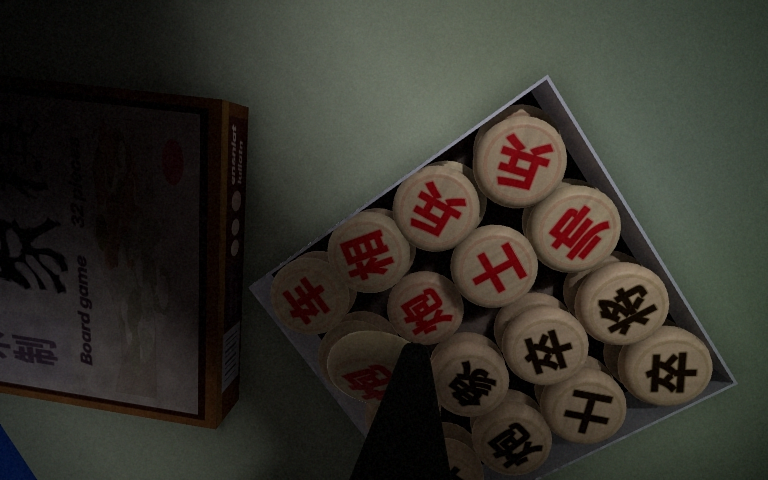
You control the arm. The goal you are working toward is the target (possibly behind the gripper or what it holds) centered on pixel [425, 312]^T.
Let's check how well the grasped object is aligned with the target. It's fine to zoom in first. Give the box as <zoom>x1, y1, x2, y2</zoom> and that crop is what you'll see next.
<zoom>270, 220, 530, 480</zoom>
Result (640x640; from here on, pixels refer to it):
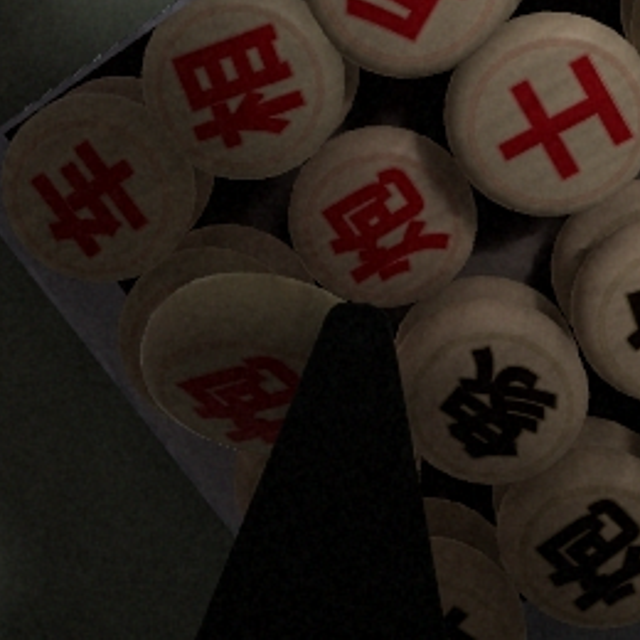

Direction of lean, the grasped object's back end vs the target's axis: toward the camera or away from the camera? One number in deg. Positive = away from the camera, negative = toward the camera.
28

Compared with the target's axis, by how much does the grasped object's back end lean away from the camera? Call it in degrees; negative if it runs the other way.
28

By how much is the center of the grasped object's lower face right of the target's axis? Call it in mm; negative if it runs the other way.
-12

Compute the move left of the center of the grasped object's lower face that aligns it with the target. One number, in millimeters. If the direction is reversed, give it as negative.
-12

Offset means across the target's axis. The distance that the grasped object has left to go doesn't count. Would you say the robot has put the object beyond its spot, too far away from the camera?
Yes

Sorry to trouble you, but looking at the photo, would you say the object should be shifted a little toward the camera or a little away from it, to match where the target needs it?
toward

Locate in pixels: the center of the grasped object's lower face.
(272, 336)

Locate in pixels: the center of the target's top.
(381, 228)

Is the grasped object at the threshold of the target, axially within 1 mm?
no

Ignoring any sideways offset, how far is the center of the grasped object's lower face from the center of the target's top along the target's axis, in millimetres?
31 mm

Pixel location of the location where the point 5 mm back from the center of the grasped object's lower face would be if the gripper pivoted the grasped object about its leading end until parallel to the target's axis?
(267, 360)

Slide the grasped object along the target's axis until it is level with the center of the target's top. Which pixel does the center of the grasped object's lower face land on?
(295, 226)
